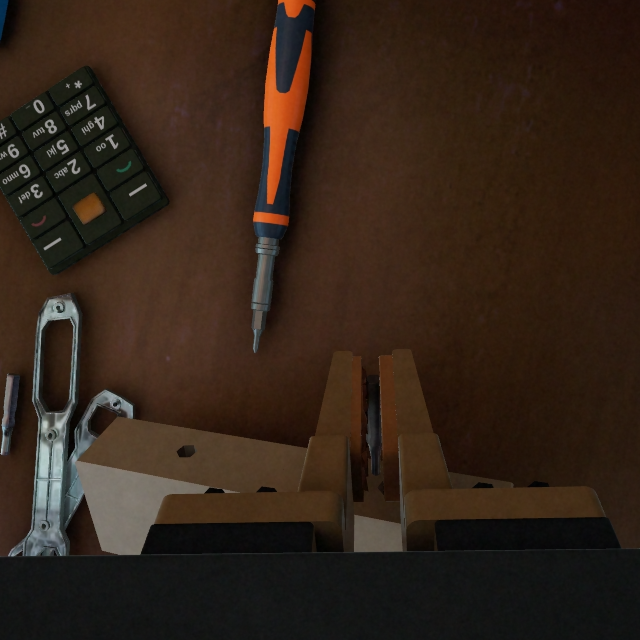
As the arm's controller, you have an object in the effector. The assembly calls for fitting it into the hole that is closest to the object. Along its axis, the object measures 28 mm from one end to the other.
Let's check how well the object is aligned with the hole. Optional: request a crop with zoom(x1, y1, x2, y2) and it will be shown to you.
zoom(300, 350, 460, 510)
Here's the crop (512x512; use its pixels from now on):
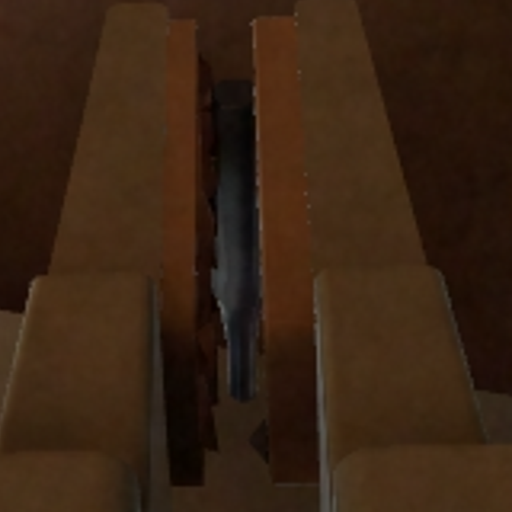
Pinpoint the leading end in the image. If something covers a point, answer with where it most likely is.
[243, 395]
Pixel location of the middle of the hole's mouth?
[284, 440]
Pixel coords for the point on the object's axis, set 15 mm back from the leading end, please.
[239, 239]
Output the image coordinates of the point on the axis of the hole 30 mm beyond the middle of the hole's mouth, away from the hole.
[276, 118]
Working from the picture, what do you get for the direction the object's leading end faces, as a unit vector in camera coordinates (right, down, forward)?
[0.06, 0.88, 0.48]
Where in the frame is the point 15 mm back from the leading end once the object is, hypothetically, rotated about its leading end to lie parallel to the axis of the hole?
[237, 240]
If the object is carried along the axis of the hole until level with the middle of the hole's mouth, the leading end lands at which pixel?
[244, 423]
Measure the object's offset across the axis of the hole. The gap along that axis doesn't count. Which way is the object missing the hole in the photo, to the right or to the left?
It's missing it to the left.
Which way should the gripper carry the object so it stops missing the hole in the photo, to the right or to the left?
It should carry it to the right.
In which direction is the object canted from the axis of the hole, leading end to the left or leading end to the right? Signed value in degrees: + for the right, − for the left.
0
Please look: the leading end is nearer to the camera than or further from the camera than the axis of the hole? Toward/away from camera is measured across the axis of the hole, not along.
Further
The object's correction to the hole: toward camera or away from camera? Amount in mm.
Toward camera, 1.9 mm.
